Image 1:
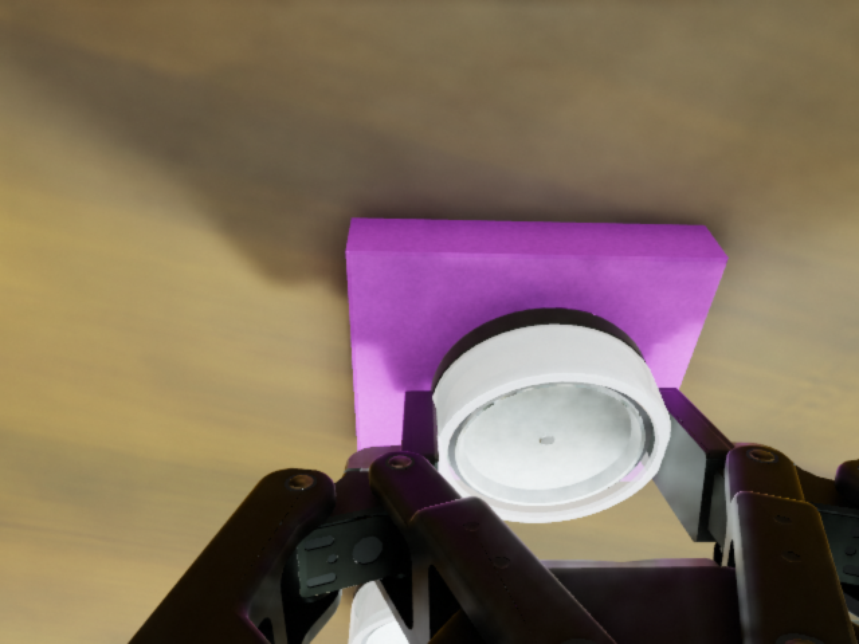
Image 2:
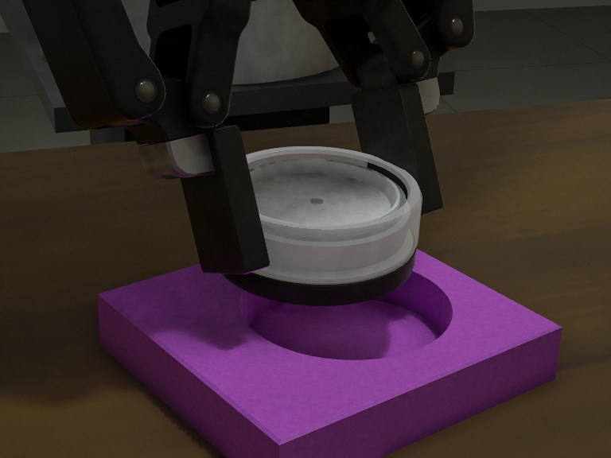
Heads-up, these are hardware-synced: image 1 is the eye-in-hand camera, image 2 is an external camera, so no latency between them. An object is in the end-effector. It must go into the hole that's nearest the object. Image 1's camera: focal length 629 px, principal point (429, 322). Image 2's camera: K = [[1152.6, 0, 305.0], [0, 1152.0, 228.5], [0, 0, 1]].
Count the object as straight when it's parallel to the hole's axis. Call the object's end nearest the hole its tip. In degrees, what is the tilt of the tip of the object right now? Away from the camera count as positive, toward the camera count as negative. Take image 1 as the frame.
-2°
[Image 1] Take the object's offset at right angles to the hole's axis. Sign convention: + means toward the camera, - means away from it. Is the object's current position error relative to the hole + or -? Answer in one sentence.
The error is +.
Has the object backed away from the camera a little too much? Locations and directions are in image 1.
No
